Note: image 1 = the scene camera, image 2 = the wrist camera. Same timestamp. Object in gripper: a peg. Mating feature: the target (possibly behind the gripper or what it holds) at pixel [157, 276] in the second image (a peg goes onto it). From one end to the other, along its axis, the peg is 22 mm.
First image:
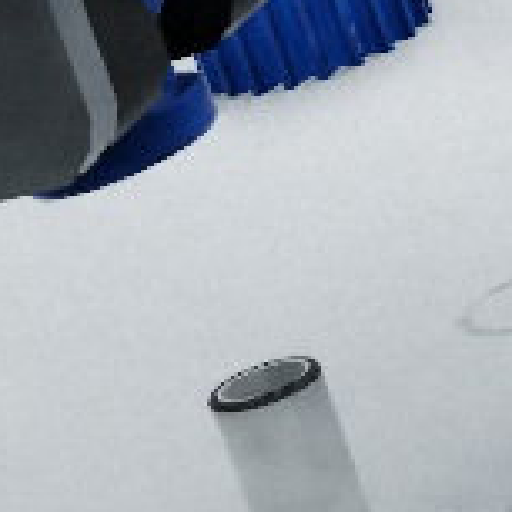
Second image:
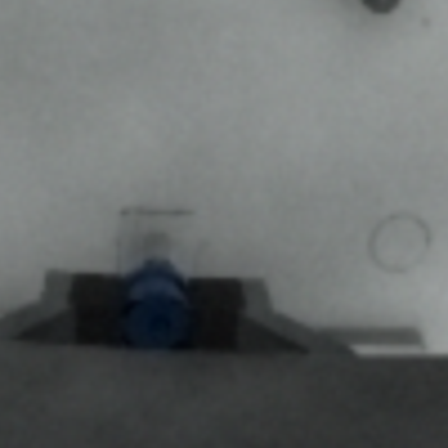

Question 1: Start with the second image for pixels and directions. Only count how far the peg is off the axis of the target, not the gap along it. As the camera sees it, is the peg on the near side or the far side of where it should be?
the near side
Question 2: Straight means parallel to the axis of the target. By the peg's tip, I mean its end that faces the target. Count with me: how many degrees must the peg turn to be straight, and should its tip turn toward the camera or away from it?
4.8 degrees, toward the camera.
